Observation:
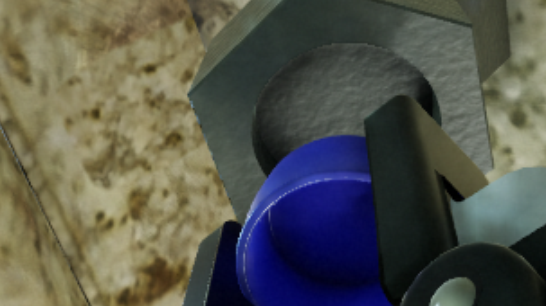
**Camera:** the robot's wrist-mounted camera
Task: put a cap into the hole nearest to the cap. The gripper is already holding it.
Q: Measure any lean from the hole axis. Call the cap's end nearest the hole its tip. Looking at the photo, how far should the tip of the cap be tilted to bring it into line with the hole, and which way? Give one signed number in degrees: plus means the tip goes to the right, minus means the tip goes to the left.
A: -3°

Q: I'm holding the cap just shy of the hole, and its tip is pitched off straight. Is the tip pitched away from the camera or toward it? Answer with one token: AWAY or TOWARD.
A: AWAY

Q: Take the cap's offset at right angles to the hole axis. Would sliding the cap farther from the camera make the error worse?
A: Yes

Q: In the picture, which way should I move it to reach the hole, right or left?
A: right

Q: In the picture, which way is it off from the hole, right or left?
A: left

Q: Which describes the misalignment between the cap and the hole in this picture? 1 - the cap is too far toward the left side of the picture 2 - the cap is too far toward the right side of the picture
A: 1
